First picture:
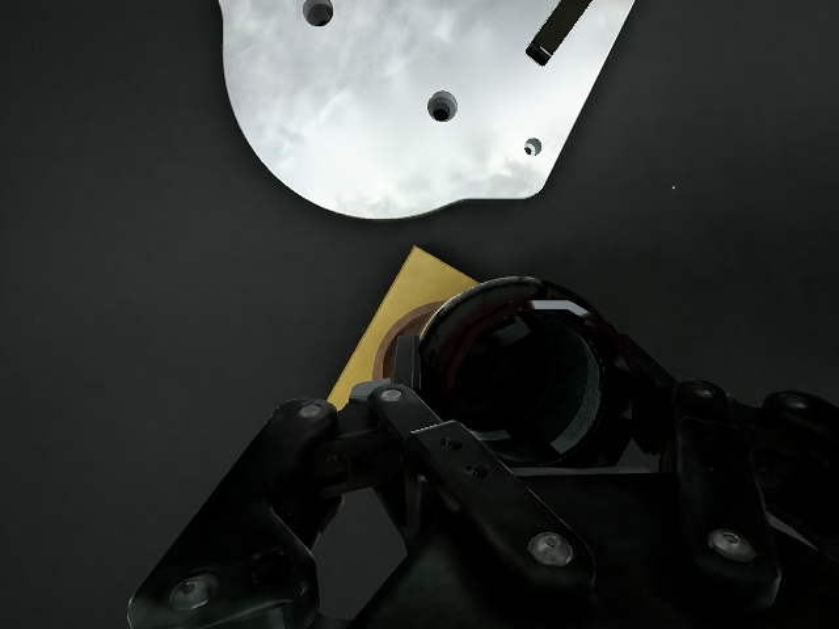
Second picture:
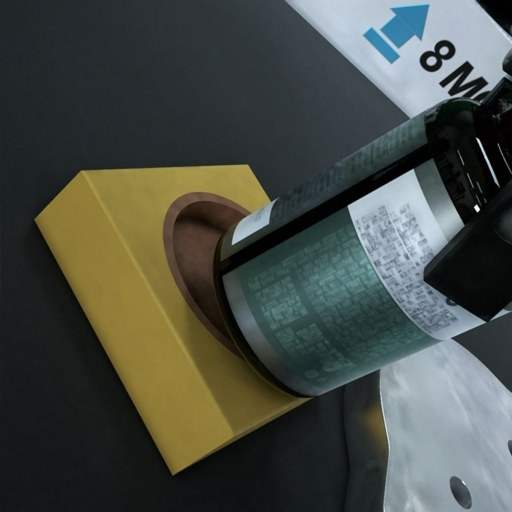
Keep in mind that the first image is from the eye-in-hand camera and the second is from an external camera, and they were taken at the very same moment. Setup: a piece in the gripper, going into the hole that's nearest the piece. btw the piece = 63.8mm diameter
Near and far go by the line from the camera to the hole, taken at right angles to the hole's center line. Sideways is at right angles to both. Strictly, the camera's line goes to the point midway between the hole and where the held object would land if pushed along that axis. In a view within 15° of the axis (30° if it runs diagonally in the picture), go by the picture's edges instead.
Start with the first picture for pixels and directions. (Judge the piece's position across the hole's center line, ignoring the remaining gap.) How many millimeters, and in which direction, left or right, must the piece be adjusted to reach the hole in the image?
16.8 mm, left

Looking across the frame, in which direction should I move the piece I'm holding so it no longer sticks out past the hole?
To the left.

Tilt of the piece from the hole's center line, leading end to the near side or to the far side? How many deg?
far side, 8°

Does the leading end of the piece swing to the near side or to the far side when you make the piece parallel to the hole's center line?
near side

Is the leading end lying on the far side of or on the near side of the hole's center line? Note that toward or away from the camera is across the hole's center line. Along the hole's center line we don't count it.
near side
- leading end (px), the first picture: (480, 359)
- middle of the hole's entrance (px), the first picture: (450, 377)
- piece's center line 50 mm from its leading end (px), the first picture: (499, 370)
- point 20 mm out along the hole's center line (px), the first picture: (453, 389)
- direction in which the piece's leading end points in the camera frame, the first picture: [-0.01, 0.01, 1.00]
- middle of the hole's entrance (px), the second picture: (247, 278)
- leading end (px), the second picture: (268, 313)
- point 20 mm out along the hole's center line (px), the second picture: (286, 248)
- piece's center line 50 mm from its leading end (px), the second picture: (393, 248)
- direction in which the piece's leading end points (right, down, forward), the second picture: [-0.77, 0.43, 0.47]
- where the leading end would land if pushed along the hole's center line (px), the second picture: (258, 320)
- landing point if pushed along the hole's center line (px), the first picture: (479, 356)

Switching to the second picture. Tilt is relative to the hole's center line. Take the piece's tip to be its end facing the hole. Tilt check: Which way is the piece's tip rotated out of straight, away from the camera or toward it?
The tip is rotated 3° toward the camera.

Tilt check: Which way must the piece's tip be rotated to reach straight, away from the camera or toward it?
The tip must be rotated 3° away from the camera.
